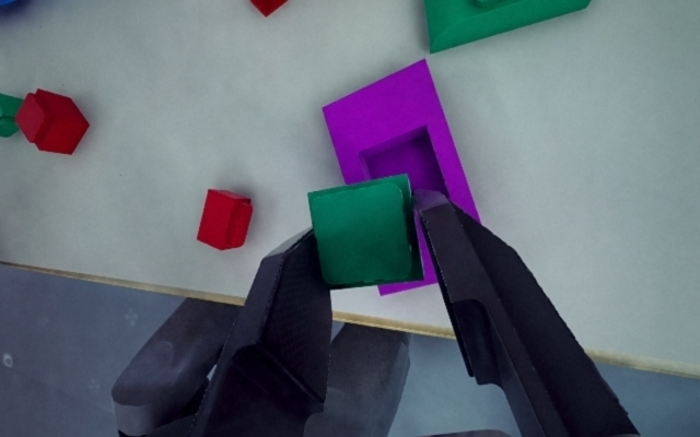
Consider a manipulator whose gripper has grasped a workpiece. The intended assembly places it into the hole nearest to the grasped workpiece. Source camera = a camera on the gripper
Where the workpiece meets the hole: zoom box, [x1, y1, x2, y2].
[250, 70, 580, 400]
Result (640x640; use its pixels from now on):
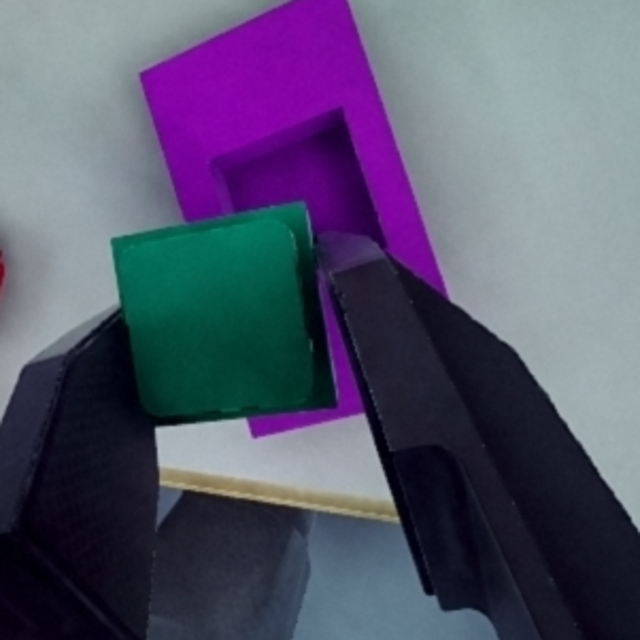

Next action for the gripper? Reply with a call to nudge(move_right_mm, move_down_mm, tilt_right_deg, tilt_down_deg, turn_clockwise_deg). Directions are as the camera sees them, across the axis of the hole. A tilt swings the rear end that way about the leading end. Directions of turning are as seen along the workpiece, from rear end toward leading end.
nudge(6.8, -23.0, -4, 1, -8)

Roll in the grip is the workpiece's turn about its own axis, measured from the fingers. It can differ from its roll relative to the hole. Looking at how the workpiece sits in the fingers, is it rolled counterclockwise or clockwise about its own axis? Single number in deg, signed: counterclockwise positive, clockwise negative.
-8

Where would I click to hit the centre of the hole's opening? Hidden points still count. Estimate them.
(293, 201)

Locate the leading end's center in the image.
(238, 312)

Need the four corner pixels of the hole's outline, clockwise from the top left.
(206, 160), (342, 105), (389, 246), (248, 291)

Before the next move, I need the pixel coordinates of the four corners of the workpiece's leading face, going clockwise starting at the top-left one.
(146, 245), (308, 215), (336, 385), (171, 404)

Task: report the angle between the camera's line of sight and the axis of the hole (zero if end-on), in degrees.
10°

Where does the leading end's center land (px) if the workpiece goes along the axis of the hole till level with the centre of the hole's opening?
(262, 304)
